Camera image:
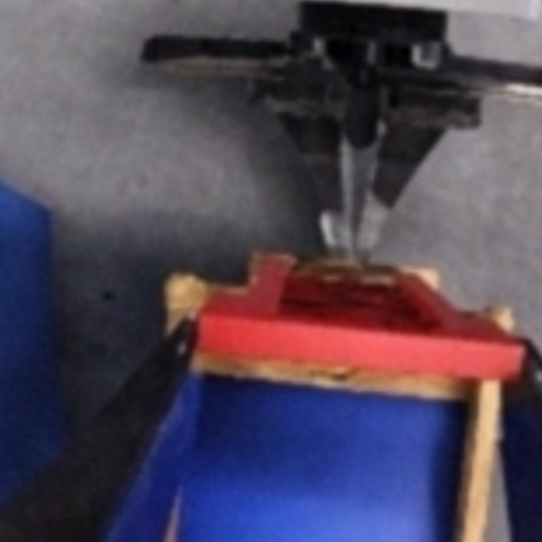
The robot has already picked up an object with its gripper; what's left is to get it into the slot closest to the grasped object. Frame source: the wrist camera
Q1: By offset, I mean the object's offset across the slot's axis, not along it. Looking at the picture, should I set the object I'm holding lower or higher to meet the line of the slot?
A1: lower

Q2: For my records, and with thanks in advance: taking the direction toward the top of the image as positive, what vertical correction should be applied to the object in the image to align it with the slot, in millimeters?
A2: -2 mm

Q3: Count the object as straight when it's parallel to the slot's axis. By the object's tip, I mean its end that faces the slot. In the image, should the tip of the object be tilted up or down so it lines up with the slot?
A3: down

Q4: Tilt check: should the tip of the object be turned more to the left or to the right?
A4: right

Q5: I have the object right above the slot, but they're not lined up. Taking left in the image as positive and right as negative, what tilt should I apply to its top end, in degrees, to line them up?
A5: 4°

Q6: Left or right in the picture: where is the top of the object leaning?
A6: Right
